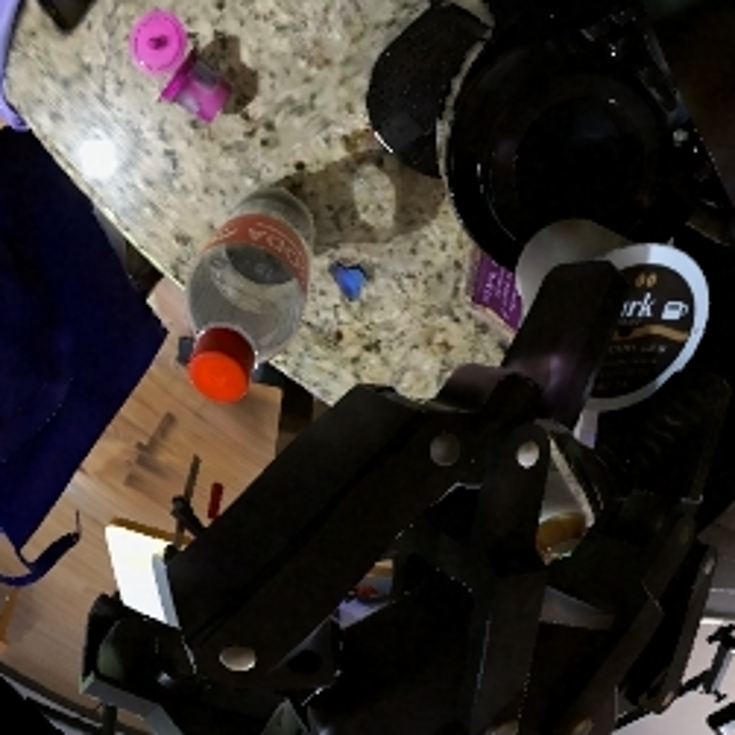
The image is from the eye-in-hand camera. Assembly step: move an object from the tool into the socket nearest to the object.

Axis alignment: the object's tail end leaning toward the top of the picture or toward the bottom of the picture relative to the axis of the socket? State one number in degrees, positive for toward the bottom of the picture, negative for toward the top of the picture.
1
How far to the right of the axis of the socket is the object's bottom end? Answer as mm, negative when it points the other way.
-6.6
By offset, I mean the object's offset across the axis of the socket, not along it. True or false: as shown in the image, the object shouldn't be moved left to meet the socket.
True
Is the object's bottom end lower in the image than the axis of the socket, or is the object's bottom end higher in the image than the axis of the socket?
lower
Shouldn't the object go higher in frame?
Yes
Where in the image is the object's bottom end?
(567, 269)
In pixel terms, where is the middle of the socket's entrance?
(583, 168)
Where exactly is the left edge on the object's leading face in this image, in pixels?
(515, 277)
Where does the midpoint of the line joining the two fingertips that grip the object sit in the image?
(656, 321)
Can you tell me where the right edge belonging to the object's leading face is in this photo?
(616, 261)
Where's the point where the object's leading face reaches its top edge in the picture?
(568, 218)
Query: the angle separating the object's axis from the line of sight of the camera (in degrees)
34
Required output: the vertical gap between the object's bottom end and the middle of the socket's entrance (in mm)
3.7
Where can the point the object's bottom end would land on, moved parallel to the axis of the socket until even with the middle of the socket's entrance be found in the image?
(563, 265)
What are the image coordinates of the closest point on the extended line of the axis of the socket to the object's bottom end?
(588, 171)
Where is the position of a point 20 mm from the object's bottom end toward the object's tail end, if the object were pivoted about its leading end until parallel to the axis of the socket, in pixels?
(593, 294)
